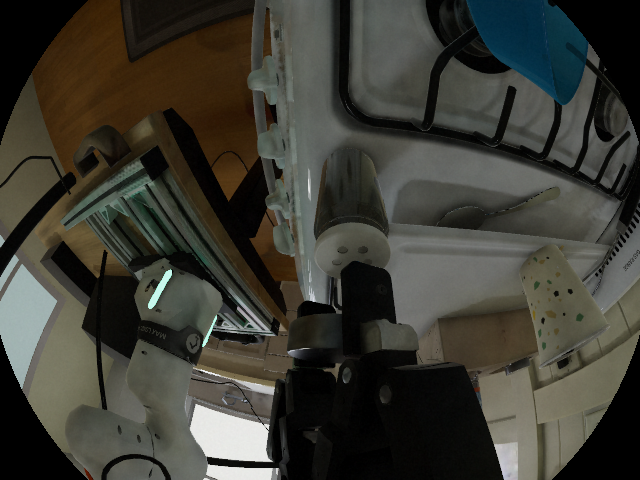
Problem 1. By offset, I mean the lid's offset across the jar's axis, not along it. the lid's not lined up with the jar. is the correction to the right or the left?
to the right

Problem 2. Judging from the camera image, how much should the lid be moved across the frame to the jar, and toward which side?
7 mm toward the right

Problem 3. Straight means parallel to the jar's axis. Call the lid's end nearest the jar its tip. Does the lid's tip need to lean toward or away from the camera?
It needs to lean away from the camera.

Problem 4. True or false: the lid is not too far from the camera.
False

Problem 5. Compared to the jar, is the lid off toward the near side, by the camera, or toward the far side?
Toward the far side, 13 mm.

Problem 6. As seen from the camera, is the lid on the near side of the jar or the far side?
far
